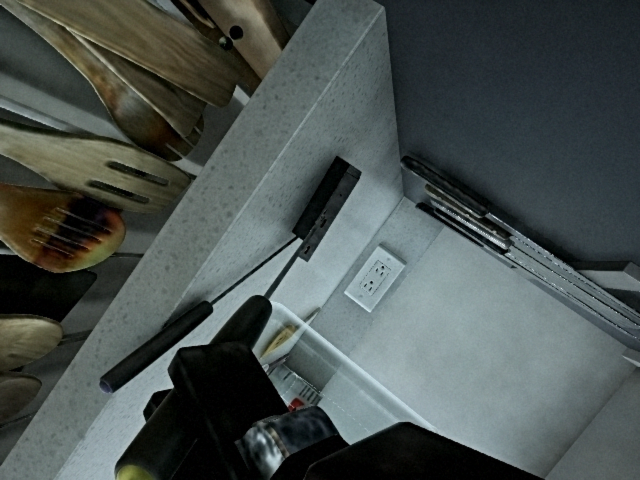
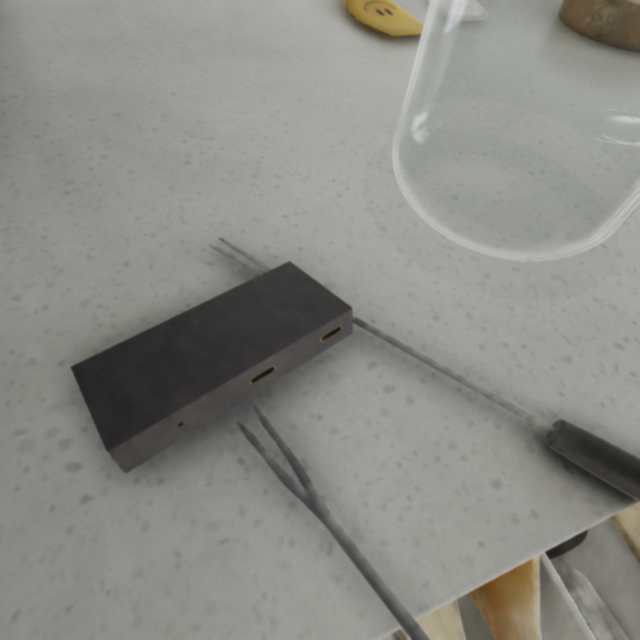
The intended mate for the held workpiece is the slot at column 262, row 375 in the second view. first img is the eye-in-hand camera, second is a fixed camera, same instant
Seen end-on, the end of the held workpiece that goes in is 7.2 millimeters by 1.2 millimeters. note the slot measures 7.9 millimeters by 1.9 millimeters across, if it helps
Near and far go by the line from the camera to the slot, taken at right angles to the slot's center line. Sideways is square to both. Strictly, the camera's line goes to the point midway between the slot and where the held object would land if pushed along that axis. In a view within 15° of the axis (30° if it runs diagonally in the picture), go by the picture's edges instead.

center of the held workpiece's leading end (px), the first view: (325, 213)
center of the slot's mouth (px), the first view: (323, 223)
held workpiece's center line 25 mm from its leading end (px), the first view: (319, 221)
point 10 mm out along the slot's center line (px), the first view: (321, 227)
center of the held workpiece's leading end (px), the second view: (246, 414)
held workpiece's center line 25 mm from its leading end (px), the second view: (301, 485)
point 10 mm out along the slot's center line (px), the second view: (282, 397)
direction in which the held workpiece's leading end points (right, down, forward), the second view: [-0.62, -0.53, 0.58]
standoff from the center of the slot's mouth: 6.5 mm
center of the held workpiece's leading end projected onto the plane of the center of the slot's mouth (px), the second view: (234, 399)
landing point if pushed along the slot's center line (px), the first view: (327, 210)

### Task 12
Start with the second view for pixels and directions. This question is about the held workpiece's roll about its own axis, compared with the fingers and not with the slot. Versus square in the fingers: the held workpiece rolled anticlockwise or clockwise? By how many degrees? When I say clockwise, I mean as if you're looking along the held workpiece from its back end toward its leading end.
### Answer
anticlockwise, 17°

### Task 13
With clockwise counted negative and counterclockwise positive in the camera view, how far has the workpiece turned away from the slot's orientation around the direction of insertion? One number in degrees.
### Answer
+17°

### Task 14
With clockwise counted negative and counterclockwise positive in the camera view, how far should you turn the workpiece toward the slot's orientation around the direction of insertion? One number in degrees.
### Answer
-17°

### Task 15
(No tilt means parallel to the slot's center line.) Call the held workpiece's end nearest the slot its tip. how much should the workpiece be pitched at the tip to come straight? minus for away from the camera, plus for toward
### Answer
-2°

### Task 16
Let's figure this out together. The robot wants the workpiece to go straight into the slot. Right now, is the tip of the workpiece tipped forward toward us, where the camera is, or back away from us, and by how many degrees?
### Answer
Forward toward us, 2 degrees.

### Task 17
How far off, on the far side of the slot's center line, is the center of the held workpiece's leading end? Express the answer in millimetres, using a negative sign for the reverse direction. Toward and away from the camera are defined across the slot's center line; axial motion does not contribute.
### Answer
+0.1

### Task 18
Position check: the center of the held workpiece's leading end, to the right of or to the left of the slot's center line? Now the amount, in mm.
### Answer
left, 10.2 mm
